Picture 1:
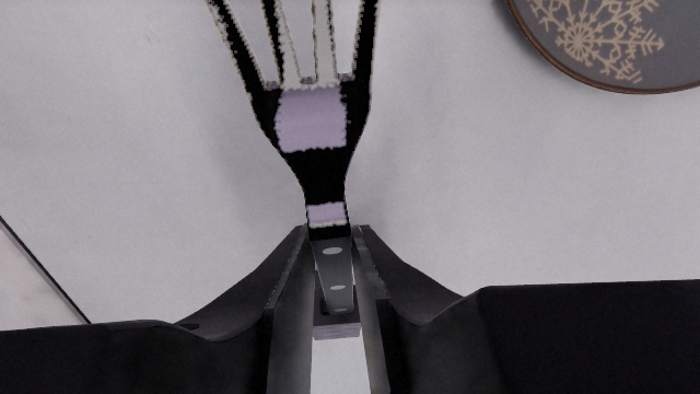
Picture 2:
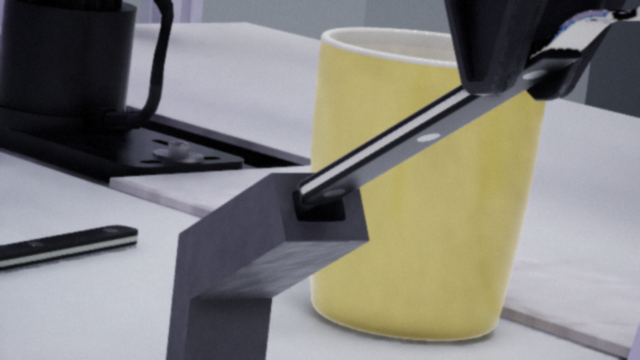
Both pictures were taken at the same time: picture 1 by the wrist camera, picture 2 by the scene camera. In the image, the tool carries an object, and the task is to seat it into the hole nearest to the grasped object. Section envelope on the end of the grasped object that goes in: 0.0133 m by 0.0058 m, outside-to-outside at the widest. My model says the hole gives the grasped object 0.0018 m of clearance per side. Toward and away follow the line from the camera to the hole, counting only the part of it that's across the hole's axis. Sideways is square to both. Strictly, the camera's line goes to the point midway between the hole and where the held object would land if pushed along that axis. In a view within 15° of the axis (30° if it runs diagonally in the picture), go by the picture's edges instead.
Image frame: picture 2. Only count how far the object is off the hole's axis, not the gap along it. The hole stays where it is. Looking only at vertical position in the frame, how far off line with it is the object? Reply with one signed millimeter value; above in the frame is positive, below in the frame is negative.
+3.6 mm
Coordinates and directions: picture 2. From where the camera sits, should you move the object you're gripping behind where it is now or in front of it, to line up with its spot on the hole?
Behind
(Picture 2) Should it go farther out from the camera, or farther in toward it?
Farther out from the camera, 1.6 mm.
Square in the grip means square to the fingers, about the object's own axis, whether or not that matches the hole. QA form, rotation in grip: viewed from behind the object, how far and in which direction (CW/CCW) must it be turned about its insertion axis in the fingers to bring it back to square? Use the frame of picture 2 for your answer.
3.1° CW
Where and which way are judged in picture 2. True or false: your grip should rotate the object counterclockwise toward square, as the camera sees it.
False
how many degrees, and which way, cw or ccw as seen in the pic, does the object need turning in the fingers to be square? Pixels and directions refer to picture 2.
3.1° cw
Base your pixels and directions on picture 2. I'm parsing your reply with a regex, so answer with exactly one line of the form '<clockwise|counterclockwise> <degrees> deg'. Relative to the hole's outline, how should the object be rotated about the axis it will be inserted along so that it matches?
clockwise 2.4 deg
